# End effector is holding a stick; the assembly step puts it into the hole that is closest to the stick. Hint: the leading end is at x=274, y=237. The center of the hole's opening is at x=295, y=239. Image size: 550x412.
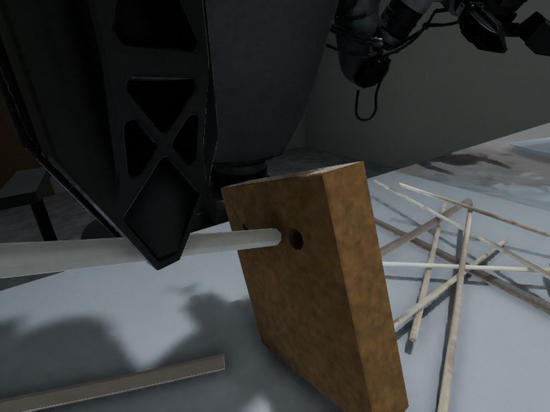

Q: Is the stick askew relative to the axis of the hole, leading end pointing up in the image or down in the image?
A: Down

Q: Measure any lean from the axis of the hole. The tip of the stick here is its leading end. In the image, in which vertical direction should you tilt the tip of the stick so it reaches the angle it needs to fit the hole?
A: Up

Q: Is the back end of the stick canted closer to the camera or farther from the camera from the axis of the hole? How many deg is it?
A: Closer, 23 deg

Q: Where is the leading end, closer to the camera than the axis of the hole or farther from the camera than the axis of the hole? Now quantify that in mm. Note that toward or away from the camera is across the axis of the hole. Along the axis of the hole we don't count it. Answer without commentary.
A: Farther, 9.6 mm

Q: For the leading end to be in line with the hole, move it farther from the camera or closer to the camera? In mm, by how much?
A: Closer, 9.6 mm

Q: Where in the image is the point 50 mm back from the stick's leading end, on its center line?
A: x=132, y=248

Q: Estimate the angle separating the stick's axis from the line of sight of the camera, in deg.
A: 40 deg

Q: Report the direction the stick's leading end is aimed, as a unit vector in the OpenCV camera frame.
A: [0.63, 0.04, 0.77]

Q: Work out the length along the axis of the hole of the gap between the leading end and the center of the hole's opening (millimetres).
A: 1.9 mm

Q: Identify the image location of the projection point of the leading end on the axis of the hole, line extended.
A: x=290, y=241

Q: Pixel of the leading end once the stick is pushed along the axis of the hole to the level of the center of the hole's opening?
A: x=278, y=235

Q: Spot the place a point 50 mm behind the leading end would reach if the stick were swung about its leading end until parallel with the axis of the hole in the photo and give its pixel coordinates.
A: x=125, y=299
